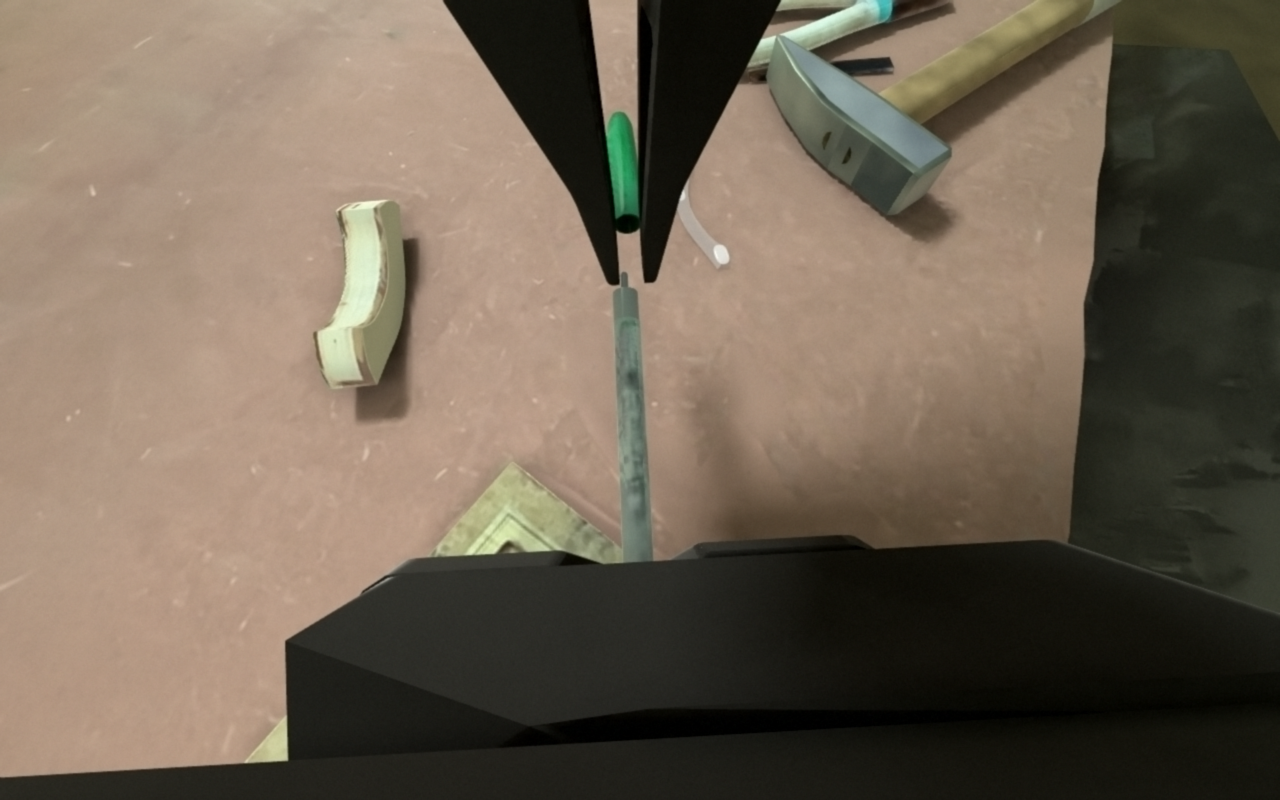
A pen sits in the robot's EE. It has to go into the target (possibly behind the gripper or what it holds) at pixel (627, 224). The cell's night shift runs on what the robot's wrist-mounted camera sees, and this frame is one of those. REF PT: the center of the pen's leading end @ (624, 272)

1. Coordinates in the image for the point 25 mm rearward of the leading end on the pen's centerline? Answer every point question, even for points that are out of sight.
(627, 351)

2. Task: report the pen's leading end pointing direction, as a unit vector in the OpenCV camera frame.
[-0.05, -0.95, 0.32]

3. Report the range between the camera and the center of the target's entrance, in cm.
15.7 cm

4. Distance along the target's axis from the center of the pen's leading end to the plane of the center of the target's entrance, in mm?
18.3 mm

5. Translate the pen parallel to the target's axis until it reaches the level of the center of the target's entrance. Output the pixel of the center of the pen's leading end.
(620, 222)

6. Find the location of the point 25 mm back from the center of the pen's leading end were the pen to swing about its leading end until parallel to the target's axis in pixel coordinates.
(629, 348)

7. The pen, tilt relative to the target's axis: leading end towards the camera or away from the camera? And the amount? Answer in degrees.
4° towards

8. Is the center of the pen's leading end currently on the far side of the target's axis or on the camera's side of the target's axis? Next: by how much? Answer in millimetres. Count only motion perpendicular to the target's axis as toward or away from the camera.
0.8 mm to the camera's side

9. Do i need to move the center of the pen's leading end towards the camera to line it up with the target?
no

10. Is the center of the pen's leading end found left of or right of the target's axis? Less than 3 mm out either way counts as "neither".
neither

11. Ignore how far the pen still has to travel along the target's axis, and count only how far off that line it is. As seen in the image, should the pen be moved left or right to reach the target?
Right
